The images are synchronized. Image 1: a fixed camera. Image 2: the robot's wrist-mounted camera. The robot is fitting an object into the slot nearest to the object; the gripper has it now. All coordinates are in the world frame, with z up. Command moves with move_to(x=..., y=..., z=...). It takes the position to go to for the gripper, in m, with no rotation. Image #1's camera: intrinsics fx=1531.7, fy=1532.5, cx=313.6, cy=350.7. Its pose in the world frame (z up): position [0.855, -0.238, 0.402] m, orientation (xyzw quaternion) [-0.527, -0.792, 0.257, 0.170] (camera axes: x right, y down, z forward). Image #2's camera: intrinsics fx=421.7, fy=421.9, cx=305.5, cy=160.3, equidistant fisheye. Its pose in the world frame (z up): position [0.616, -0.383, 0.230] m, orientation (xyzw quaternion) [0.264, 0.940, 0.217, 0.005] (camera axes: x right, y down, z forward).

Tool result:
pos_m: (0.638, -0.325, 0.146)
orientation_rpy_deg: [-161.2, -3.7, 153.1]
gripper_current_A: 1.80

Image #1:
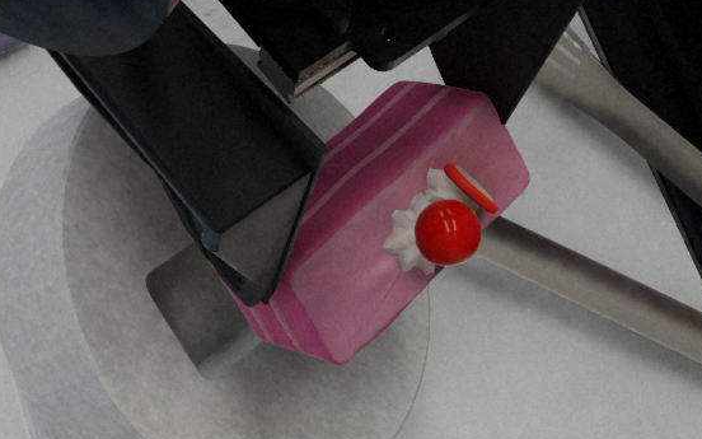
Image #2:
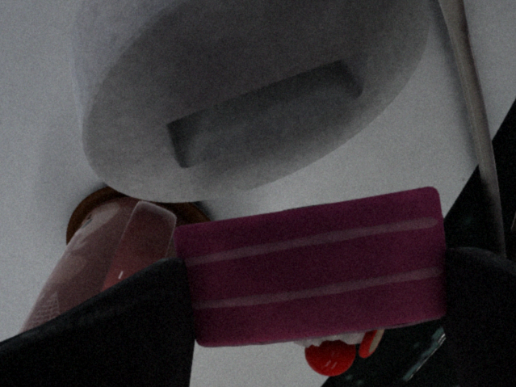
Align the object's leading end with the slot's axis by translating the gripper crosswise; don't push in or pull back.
move_to(x=0.637, y=-0.319, z=0.140)

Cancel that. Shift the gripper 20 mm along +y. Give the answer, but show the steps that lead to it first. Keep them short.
Now at (0.638, -0.325, 0.146)
Move by (0.000, 0.020, 0.000)
x: 0.638 + 0.000 = 0.638
y: -0.325 + 0.020 = -0.305
z: 0.146 + 0.000 = 0.146
Answer: move_to(x=0.638, y=-0.305, z=0.146)
